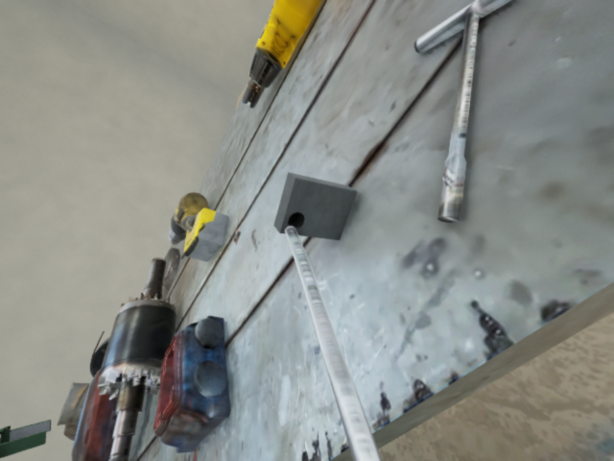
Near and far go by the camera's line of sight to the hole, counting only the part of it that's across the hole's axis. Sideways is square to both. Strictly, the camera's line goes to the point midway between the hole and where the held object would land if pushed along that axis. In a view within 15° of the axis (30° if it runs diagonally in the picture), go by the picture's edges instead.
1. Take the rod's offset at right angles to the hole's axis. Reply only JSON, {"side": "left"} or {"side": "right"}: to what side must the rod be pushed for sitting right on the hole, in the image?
{"side": "right"}
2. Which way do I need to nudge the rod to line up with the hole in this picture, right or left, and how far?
Right, 9.1 mm
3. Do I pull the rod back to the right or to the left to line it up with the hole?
right
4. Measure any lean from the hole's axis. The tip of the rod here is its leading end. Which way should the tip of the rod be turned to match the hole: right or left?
Left
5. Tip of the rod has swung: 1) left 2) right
2
